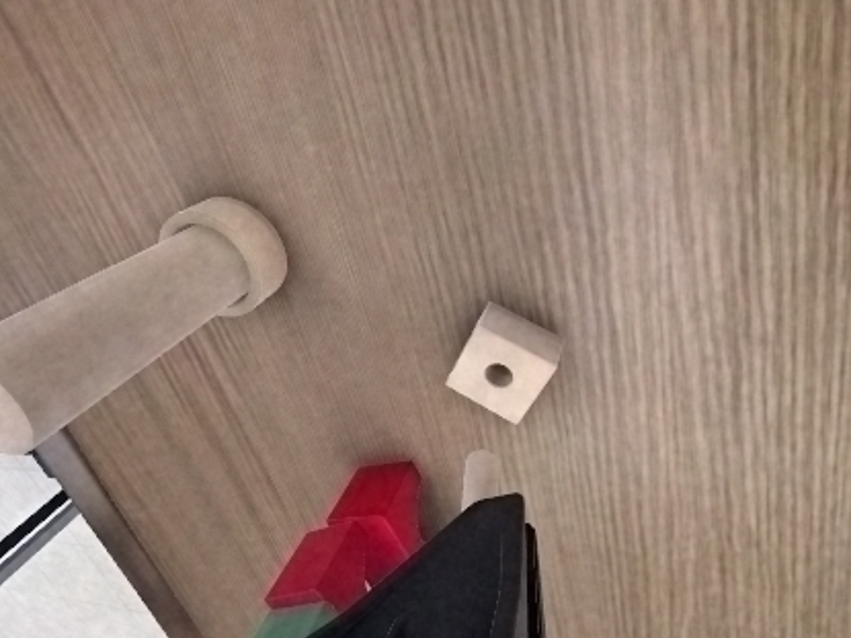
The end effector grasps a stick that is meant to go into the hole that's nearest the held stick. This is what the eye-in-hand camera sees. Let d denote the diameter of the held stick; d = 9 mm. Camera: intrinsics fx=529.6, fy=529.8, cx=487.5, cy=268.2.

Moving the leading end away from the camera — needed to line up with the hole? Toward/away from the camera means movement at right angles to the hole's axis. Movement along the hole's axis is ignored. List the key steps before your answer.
Leading end at (481, 462), hole at (498, 376)
Gap along the axis ≈ 32.4 mm
Pushed straight in, it lands at (507, 388)
Its miss has a component of 8.0 px away from the camera
Scale that way ≈ 2.33 px/mm
Offset = 8.0 / 2.33 = 3.4 mm
Final answer: No
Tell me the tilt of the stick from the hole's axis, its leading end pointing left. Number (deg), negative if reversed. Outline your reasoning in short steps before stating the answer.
Leading end at (481, 462)
10 mm back along its center line: (480, 488)
If it were straight, that would be at (471, 490)
The difference has a component of 7.7 px right
At about 3.84 px/mm, that's 7.7 / 3.84 = 2.0 mm
Its rear end leans asin(2.0 / 10) = 12° that way, so its leading end points left
Final answer: 12
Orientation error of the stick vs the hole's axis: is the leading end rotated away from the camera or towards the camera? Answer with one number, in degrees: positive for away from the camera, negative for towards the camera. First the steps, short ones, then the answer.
Leading end at (481, 462)
10 mm back along its center line: (480, 488)
If it were straight, that would be at (471, 490)
The difference has a component of 4.0 px towards the camera
At about 2.54 px/mm, that's 4.0 / 2.54 = 1.6 mm
Its rear end leans asin(1.6 / 10) = 9° that way, so its leading end points away from the camera
Final answer: 9
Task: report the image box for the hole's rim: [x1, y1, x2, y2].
[484, 364, 512, 387]
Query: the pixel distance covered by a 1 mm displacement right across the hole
3.0
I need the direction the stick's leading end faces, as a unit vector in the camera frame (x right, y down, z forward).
[0.02, -0.36, 0.93]
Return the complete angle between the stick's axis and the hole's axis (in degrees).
15°
